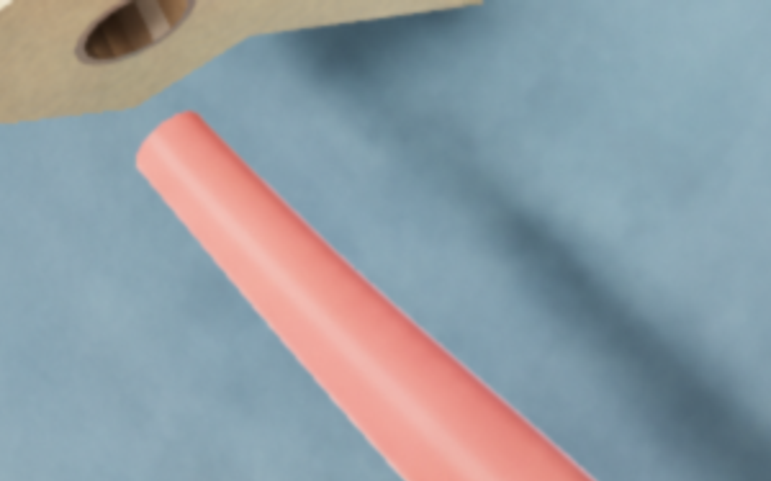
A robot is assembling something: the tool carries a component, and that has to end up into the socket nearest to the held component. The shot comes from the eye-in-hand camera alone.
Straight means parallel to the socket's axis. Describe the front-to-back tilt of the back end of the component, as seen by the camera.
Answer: Leaning toward the camera
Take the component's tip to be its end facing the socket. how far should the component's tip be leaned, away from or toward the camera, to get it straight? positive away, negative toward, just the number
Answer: -6.8°
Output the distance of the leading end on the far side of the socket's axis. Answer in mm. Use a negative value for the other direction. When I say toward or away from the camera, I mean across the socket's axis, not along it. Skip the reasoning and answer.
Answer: 3
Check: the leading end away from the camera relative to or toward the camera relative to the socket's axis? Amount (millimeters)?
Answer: 3 mm away
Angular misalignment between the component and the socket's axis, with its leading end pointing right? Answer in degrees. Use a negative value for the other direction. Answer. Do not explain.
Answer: -15.3
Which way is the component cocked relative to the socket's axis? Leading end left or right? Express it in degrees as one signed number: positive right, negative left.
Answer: -15.3
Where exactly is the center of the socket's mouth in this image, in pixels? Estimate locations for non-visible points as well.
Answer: (135, 26)
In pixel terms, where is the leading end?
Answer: (168, 141)
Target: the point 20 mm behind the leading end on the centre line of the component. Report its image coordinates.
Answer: (301, 286)
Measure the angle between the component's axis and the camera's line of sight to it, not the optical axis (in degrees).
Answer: 64.7
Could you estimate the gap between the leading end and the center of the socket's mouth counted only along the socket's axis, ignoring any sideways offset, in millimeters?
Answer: 10
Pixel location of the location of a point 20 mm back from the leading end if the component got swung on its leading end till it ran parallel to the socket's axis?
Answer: (257, 322)
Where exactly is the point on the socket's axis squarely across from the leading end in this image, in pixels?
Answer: (183, 121)
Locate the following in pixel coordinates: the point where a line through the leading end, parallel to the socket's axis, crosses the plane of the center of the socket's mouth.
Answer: (121, 48)
